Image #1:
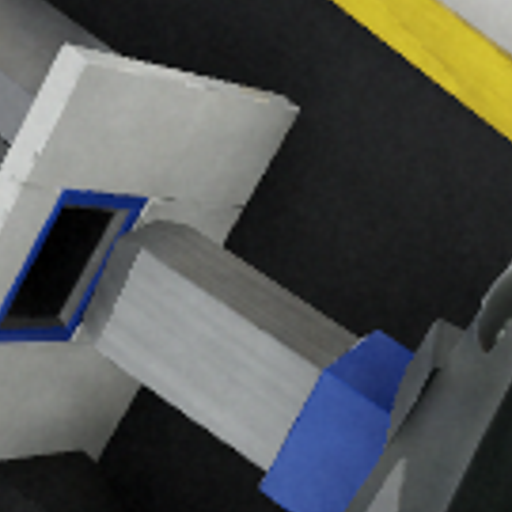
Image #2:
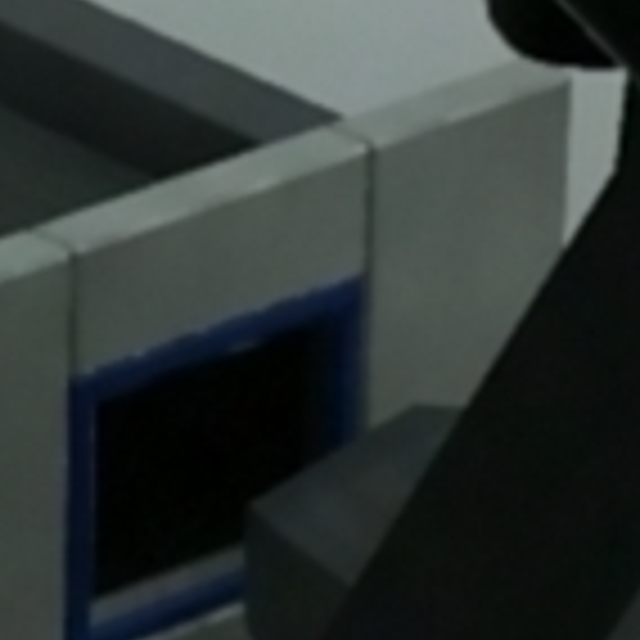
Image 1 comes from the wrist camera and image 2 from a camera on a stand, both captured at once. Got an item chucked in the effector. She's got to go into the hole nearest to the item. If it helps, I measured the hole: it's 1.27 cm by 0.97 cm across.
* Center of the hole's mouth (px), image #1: [67, 270]
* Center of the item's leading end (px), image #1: [117, 270]
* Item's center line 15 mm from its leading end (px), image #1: [245, 358]
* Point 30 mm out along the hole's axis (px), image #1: [297, 464]
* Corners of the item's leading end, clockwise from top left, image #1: [115, 232], [160, 212], [118, 305], [74, 328]
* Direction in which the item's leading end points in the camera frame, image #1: [-0.79, -0.55, 0.26]
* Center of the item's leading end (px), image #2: [328, 512]
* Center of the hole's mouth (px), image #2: [217, 472]
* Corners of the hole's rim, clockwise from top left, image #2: [102, 405], [336, 319], [329, 536], [98, 626]
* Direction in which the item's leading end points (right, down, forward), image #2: [-0.65, -0.51, 0.57]
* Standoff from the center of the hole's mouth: 4.0 mm
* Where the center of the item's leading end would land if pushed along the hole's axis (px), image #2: [265, 480]
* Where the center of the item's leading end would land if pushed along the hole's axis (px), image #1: [88, 246]
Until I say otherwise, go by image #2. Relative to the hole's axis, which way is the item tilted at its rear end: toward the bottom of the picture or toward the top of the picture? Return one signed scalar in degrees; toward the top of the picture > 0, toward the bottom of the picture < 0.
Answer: -8
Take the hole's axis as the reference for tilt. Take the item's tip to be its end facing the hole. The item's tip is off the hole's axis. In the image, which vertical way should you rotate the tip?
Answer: Down
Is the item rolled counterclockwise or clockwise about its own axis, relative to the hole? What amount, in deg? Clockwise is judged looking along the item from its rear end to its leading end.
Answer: Counterclockwise, 12°
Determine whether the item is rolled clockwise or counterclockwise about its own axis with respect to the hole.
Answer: Counterclockwise
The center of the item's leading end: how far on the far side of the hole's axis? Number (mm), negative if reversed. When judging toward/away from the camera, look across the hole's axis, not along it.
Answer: 3.0
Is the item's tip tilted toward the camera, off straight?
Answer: Yes.
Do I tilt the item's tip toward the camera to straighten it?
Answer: No.
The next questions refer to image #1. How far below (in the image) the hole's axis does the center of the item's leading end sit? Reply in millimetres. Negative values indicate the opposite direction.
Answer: -3.1
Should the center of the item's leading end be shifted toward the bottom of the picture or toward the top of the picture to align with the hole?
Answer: Down
